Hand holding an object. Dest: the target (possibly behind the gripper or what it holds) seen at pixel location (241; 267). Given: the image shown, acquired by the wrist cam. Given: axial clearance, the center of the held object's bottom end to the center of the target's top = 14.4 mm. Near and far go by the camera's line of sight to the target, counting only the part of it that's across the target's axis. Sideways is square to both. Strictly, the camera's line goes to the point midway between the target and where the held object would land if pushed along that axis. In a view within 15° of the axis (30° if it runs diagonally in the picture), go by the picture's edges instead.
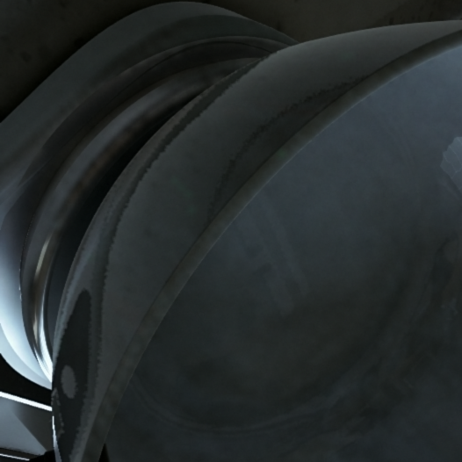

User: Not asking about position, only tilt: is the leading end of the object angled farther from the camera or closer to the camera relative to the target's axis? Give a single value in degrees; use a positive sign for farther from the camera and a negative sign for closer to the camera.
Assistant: 10
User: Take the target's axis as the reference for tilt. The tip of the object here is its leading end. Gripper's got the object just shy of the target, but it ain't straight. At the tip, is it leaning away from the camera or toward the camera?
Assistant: Away
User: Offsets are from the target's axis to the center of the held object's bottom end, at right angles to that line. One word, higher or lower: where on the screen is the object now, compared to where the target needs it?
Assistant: higher
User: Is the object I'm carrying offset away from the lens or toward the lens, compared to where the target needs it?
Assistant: It's offset away from the lens.
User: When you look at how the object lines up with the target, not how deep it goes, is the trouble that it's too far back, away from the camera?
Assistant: Yes
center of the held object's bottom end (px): [288, 279]
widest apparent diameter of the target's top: 411 px
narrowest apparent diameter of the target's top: 269 px
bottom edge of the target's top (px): [108, 418]
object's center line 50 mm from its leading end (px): [386, 360]
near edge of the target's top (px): [104, 153]
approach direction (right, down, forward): [-0.63, -0.50, 0.60]
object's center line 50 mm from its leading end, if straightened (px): [395, 370]
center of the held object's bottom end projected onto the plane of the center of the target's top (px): [263, 258]
